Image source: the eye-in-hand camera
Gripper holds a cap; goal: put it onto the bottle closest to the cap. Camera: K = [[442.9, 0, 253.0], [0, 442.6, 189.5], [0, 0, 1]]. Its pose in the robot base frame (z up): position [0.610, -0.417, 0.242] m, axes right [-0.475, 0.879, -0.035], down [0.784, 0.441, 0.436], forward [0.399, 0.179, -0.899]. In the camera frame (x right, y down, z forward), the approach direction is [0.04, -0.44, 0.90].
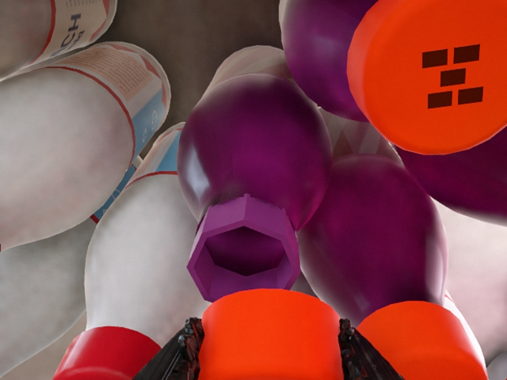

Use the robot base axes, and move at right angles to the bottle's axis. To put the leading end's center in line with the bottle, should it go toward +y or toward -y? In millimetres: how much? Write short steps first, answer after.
Move to the right ≈ -6.5 mm, along [-0.45, 0.89, 0.00]
Move further from the camera ≈ -10.5 mm, along [0.89, 0.45, 0.00]
y: -6.5 × 0.89 + -10.5 × 0.45 = -10.5 mm
Answer: 10.5 mm -y

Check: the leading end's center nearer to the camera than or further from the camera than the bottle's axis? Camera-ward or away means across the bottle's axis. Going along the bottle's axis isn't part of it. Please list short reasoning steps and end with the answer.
Leading end at (270, 327), bottle at (243, 269)
Gap along the axis ≈ 6.2 mm
Pushed straight on, it lands at (270, 308)
Its miss has a component of 37.8 px further from the camera
Scale that way ≈ 3.6 px/mm
Offset = 37.8 / 3.6 = 10.5 mm
Answer: further

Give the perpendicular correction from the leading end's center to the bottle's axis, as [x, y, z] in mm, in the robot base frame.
[-6.5, -10.5, 0.0]

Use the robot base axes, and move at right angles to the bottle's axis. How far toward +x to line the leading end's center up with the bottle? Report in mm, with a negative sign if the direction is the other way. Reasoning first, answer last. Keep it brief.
Move to the right ≈ -6.5 mm, along [-0.45, 0.89, 0.00]
Move further from the camera ≈ -10.5 mm, along [0.89, 0.45, 0.00]
x: -6.5 × -0.45 + -10.5 × 0.89 = -6.4 mm
Answer: -6.4

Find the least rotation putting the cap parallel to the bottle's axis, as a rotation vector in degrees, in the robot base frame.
[8, -16, 0]

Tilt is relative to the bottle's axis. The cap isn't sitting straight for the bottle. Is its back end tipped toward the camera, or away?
Away

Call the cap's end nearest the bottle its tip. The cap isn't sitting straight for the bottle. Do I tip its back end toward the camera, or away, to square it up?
Toward

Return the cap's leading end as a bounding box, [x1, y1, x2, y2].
[200, 288, 341, 359]

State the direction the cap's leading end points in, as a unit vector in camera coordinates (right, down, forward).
[0.04, -0.70, 0.71]

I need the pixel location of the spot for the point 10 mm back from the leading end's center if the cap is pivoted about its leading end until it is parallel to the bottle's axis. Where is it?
(270, 364)

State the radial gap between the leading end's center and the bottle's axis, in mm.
12.4
